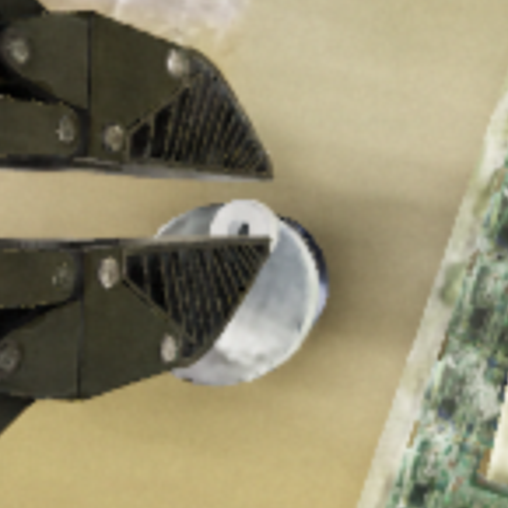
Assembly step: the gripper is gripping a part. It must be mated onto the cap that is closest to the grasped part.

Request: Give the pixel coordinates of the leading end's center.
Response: [248, 233]
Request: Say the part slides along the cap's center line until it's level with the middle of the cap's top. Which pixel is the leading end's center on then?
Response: [256, 235]
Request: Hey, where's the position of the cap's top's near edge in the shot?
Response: [308, 304]
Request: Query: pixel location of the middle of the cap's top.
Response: [218, 293]
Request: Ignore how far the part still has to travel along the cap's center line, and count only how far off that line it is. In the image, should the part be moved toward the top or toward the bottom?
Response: Bottom
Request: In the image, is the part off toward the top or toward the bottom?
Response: Top
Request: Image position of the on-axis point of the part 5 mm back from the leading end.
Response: [238, 231]
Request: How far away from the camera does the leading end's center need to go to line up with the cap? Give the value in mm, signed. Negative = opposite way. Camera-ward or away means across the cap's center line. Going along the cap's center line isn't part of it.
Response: 7
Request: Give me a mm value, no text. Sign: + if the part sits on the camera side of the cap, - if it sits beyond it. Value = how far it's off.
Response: 7
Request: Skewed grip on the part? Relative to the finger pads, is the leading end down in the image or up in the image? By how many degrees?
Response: Hard to tell from this view: somewhere between 1° down and 42° down. I'd look again from closer, or from another side.
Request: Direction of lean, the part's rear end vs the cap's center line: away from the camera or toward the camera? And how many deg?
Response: Can't tell exactly from this view: probably between 5° away and 40° away. I'd look again from closer, or from another side.
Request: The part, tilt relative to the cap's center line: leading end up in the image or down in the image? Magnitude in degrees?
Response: Hard to tell from this view: probably between 26° up and 9° down. I'd look again from closer, or from another side.
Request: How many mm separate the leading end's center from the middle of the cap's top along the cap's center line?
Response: 6 mm
